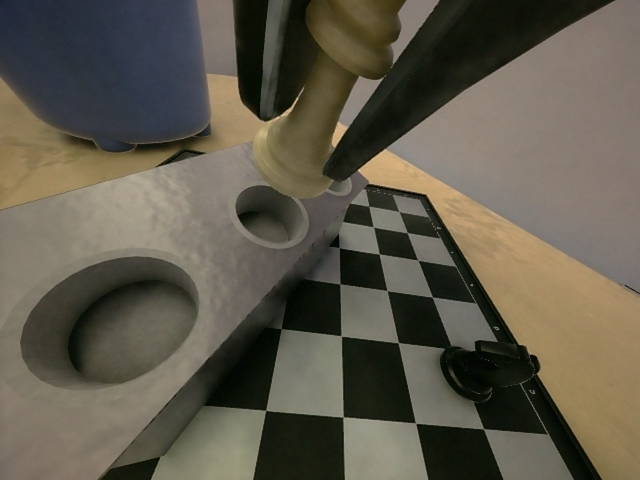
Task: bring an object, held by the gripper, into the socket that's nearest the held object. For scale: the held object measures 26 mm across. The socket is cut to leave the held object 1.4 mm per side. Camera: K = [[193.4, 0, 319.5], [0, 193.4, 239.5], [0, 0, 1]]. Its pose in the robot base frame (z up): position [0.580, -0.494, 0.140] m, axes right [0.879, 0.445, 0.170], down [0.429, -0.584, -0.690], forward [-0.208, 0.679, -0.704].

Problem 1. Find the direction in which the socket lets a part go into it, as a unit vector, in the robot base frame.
[-0.38, 0.00, -0.93]

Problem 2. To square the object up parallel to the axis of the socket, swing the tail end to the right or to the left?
right

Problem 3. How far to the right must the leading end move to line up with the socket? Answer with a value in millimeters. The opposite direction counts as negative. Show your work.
Leading end at [294, 164], socket at [272, 212]
Gap along the axis ≈ 25.6 mm
Pushed straight in, it lands at [270, 211]
Its miss has a component of 2.5 px to the left
Scale that way ≈ 2.51 px/mm
Offset = 2.5 / 2.51 = 1.0 mm
So: 1.0

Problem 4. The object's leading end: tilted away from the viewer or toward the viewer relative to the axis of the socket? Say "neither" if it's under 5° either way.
away

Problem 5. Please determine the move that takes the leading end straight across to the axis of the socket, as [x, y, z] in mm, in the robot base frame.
[0.9, 0.4, -0.4]

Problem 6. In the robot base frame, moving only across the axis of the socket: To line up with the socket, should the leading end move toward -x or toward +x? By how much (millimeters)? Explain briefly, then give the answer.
Move to the right ≈ 1.0 mm, along [0.88, 0.31, -0.36]
Move away from the viewer ≈ 0.1 mm, along [-0.28, 0.95, 0.12]
x: 1.0 × 0.88 + 0.1 × -0.28 = 0.9 mm
So: +x, 0.9 mm

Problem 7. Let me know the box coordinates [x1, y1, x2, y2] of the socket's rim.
[235, 185, 303, 242]

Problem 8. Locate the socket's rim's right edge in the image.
[302, 228]

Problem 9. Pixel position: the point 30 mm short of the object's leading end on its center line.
[343, 55]

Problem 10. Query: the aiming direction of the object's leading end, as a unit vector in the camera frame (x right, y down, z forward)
[-0.42, 0.35, 0.84]
